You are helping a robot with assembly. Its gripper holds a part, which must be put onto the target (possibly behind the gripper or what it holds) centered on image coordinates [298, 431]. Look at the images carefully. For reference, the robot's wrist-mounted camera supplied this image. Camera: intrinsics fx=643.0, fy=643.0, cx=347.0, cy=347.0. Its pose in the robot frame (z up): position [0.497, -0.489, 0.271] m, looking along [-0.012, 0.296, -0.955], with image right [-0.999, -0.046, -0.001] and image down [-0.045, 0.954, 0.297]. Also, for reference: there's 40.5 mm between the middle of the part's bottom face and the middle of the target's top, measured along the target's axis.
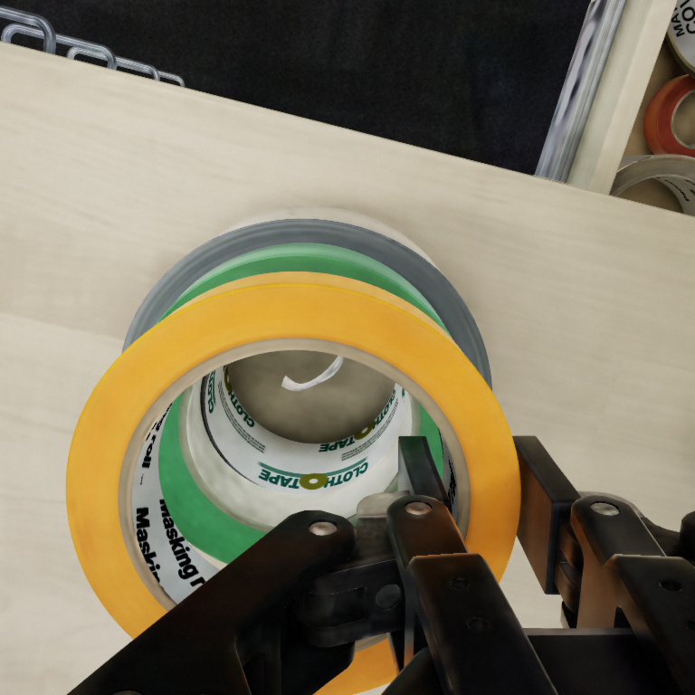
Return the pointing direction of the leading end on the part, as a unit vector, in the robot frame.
[0.01, 0.07, -1.00]
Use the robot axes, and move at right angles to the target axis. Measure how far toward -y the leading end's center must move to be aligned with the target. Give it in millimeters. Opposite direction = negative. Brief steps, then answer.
Move to the right ≈ -2.4 mm, along [-0.99, 0.12, 0.00]
Move away from the viewer ≈ 8.1 mm, along [0.12, 0.99, 0.00]
y: -2.4 × 0.12 + 8.1 × 0.99 = 7.7 mm
Answer: -7.7
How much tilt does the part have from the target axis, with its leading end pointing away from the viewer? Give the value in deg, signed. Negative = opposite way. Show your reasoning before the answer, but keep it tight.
If it were straight, the part would be seen about 28° from end-on
It's seen about 24° from end-on
Its tail end leans 28 - 24 = 4° toward the viewer, so its leading end points away from the viewer
Answer: 4
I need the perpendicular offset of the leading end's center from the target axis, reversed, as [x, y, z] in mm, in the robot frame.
[3.3, 7.7, 0.0]
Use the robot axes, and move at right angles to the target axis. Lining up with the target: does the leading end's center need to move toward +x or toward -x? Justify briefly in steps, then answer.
Move to the right ≈ -2.4 mm, along [-0.99, 0.12, 0.00]
Move away from the viewer ≈ 8.1 mm, along [0.12, 0.99, 0.00]
x: -2.4 × -0.99 + 8.1 × 0.12 = 3.3 mm
Answer: +x
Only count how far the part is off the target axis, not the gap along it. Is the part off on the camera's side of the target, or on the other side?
the camera's side
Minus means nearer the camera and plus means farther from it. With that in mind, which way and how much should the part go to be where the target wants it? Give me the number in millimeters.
+8.1 mm
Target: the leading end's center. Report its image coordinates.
(300, 468)
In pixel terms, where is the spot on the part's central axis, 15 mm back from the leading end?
(297, 494)
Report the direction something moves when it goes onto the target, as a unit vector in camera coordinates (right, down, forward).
[0.00, -0.30, 0.95]
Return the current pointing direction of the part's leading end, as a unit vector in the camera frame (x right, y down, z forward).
[-0.01, -0.23, 0.97]
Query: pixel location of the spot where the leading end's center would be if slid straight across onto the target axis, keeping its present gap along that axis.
(287, 493)
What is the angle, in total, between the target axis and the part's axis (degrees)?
4
